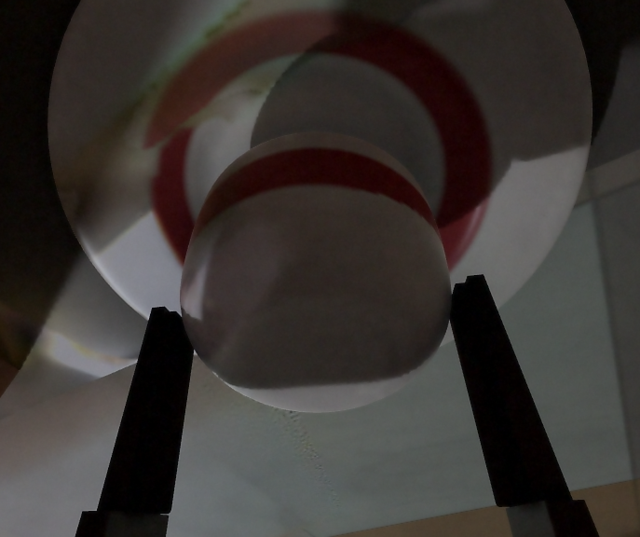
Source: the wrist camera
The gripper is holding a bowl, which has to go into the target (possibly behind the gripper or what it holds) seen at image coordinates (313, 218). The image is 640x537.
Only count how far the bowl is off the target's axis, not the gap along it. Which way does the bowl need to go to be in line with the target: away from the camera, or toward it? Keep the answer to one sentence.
It needs to go toward the camera.

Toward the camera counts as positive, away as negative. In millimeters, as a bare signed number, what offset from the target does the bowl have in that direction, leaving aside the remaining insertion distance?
-8
